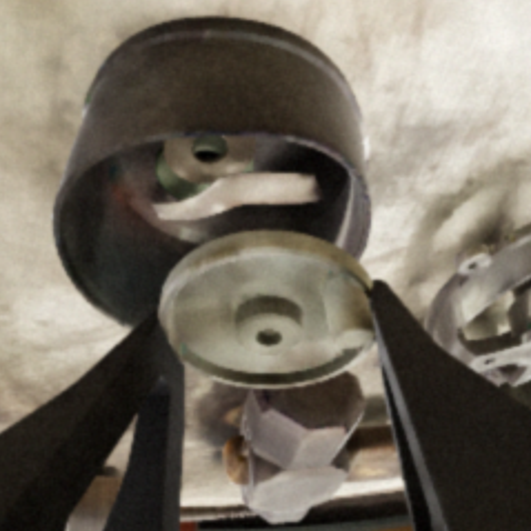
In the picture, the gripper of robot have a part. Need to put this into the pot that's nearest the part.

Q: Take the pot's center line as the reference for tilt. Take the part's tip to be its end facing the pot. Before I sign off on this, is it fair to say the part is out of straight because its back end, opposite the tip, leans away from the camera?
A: No

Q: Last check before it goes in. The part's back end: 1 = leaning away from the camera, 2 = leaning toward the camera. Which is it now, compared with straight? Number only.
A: 2

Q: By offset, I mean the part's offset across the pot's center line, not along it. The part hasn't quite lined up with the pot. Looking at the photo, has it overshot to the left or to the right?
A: It has overshot to the right.

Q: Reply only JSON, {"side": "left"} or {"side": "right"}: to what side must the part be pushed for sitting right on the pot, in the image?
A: {"side": "left"}

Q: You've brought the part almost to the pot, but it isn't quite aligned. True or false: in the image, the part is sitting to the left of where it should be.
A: False

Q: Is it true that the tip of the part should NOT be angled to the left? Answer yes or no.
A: no
